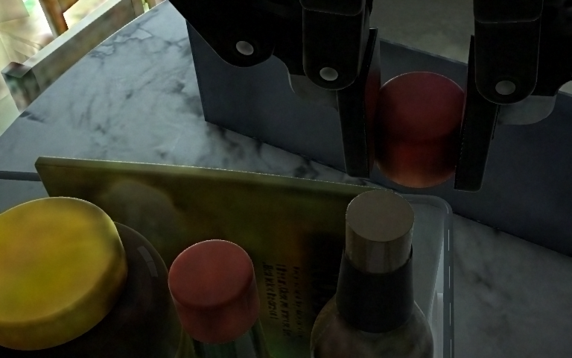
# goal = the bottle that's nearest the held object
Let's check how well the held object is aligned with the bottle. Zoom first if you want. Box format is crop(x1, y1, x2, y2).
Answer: crop(290, 30, 540, 280)
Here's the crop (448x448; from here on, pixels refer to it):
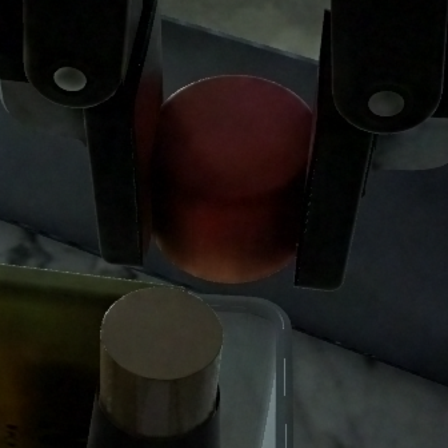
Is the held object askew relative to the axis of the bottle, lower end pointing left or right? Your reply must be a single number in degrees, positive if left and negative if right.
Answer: -1.2
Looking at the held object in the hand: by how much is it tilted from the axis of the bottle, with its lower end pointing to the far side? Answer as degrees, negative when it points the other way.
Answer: 8.7
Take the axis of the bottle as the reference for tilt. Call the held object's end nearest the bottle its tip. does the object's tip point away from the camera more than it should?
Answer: yes
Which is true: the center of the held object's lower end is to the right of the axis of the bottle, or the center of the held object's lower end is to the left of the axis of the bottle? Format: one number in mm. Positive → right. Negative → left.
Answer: 10
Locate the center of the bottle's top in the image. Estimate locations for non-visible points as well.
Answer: (161, 331)
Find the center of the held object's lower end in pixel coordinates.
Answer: (229, 217)
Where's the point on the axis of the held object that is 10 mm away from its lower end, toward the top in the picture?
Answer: (233, 177)
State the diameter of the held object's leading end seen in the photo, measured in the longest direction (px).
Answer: 162
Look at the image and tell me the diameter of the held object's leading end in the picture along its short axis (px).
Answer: 128
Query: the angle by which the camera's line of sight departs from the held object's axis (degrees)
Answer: 37.0
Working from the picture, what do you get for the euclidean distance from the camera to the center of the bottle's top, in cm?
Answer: 21.7 cm
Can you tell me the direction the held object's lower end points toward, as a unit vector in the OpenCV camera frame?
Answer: [0.11, 0.57, 0.82]
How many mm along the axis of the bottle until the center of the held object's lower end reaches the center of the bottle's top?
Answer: 28 mm
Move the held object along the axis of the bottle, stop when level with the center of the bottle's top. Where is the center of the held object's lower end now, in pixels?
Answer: (217, 333)
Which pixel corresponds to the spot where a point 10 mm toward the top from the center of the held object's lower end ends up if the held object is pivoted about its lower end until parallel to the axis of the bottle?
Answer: (234, 169)
